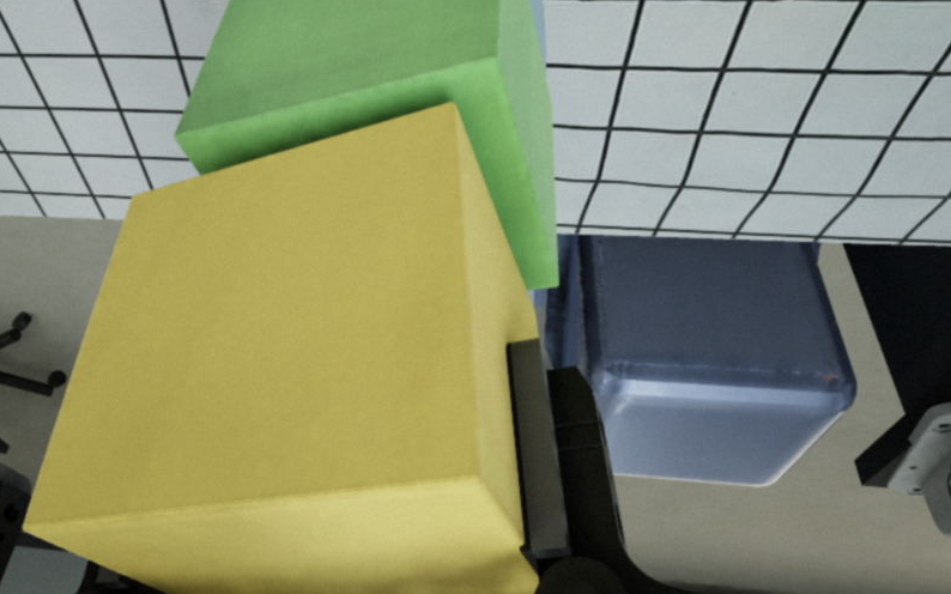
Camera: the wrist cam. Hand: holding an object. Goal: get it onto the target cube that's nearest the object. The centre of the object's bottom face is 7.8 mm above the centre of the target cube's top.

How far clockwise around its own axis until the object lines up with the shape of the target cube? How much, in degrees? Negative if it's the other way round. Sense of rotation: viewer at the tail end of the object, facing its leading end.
1
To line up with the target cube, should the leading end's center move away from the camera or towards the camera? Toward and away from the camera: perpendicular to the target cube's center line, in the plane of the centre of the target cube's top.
Towards
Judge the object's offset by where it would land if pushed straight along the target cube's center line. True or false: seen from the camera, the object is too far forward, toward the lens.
False
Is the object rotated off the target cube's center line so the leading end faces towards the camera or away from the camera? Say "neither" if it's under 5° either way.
neither
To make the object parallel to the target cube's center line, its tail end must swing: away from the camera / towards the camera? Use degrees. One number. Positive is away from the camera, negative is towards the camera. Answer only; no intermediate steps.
1
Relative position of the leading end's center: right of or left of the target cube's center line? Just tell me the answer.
Left
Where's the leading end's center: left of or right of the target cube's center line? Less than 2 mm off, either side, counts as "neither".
Left
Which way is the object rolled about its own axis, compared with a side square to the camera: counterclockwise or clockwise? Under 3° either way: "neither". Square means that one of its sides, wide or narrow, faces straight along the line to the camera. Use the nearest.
Counterclockwise
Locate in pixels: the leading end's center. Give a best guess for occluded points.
(350, 257)
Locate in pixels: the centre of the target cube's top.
(378, 220)
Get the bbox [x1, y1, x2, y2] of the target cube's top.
[166, 59, 562, 319]
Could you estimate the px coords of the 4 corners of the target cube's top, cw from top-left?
(166, 139), (498, 59), (562, 289), (304, 319)
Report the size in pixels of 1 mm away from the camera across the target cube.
2.8
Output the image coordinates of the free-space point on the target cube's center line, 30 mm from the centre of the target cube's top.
(362, 327)
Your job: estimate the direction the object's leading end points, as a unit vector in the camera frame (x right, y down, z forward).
[0.04, -0.79, 0.61]
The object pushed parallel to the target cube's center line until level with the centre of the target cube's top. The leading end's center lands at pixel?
(354, 232)
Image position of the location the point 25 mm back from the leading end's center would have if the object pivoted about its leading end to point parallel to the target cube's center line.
(334, 349)
